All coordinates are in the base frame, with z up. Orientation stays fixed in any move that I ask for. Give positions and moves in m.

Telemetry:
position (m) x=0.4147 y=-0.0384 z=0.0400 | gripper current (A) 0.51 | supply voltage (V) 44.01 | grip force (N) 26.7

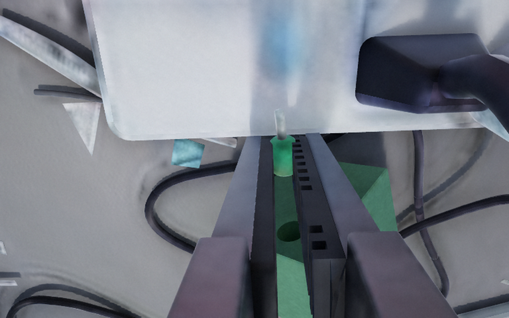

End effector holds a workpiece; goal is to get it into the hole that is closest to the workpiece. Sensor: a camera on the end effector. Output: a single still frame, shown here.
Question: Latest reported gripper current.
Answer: 0.51 A
